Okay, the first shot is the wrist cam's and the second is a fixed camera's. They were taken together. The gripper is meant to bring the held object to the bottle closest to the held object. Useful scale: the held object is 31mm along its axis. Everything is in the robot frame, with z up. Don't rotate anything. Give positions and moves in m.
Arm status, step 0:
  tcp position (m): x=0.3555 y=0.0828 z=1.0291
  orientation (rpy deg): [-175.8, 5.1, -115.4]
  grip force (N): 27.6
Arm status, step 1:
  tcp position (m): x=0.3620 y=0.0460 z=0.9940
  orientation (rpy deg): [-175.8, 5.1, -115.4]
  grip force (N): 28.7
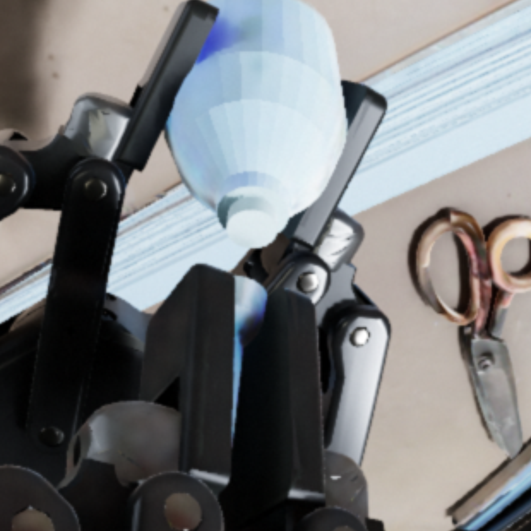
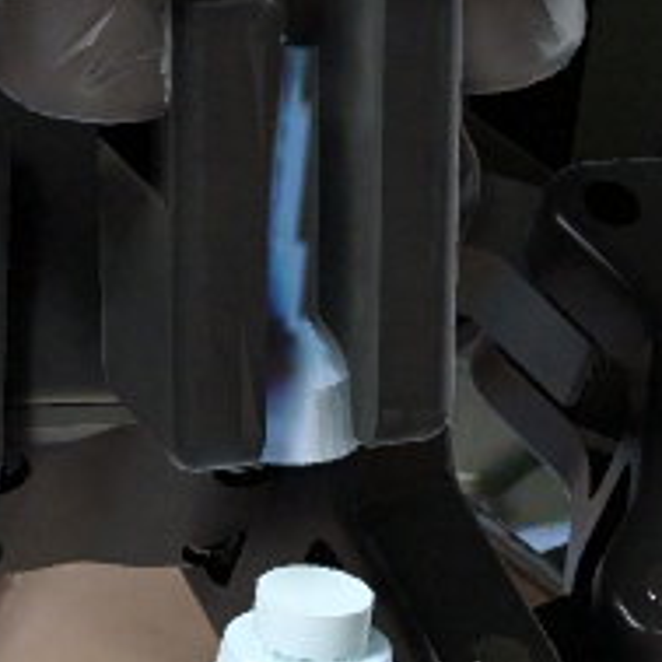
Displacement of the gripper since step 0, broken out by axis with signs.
x=0.0065 y=-0.0368 z=-0.0351
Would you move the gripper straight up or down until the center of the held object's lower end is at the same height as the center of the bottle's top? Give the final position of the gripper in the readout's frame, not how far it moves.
x=0.3620 y=0.0460 z=0.9844
